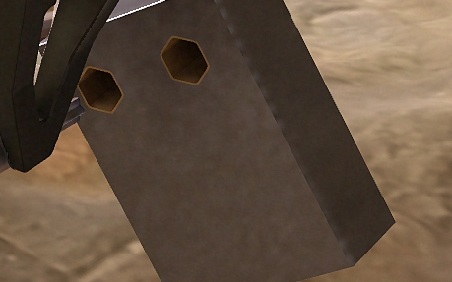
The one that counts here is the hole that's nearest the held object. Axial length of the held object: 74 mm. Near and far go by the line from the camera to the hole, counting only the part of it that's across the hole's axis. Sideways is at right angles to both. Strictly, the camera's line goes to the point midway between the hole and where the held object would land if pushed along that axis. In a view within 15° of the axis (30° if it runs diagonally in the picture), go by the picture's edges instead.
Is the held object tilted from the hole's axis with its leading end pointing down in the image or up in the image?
Down

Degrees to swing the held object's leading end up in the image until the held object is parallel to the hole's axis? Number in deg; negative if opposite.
5

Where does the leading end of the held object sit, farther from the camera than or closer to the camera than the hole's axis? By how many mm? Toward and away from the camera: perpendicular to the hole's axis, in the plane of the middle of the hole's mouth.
Closer, 7.7 mm

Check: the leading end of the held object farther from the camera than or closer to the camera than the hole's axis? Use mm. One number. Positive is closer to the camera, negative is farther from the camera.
7.7
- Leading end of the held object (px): [73, 107]
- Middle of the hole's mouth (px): [99, 89]
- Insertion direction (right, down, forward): [0.46, -0.41, 0.79]
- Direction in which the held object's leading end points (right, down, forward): [0.50, -0.32, 0.80]
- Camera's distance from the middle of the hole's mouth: 77.9 cm
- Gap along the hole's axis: 21.6 mm
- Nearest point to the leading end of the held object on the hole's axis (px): [60, 121]
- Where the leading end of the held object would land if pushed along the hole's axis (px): [113, 75]
